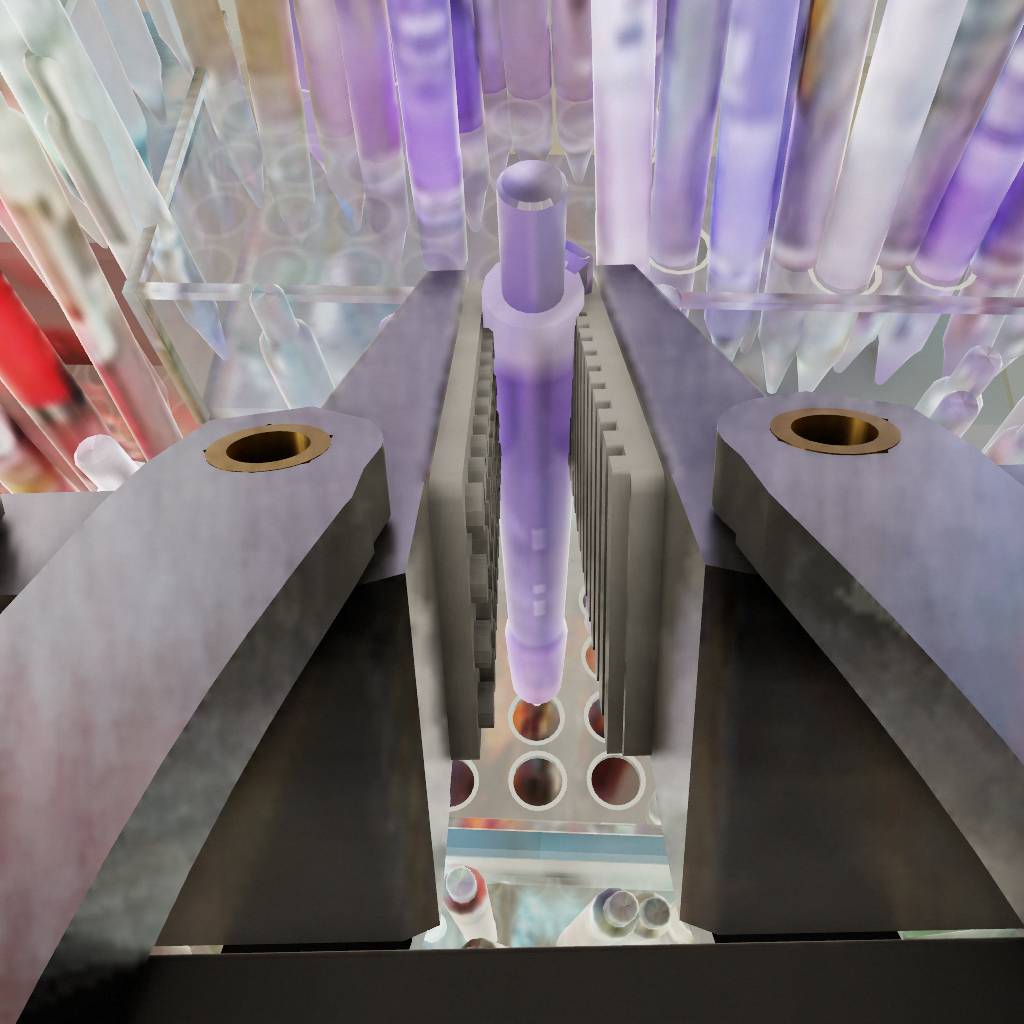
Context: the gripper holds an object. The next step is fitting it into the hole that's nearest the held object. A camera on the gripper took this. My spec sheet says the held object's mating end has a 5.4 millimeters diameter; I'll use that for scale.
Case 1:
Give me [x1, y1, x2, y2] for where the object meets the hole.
[480, 660, 610, 790]
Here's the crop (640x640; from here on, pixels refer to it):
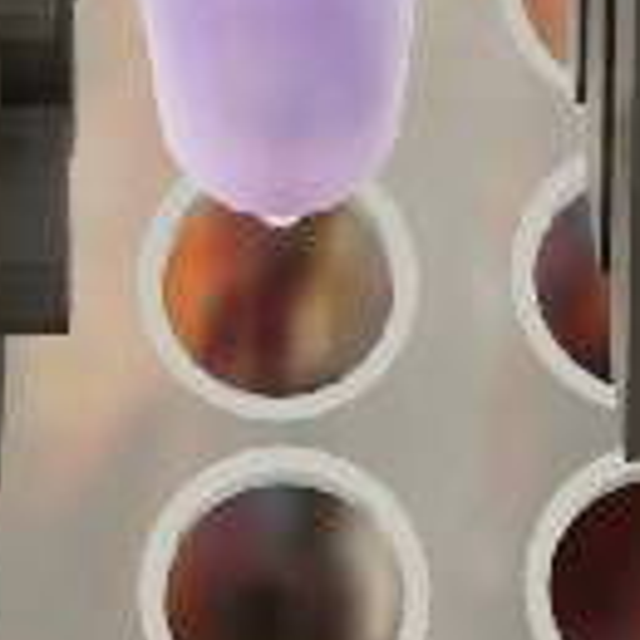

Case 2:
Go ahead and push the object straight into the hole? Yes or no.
Yes. It's lined up and straight, so slide it straight in.
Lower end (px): [281, 211]
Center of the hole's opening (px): [277, 278]
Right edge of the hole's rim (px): [396, 278]
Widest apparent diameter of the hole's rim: 237 px
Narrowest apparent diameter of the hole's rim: 231 px
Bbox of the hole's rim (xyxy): [159, 163, 395, 396]
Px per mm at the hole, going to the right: 20.4
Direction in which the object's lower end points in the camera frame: [0.03, 0.48, 0.88]
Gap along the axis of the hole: 17 mm
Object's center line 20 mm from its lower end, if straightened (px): [284, 75]
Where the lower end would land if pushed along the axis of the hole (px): [278, 310]
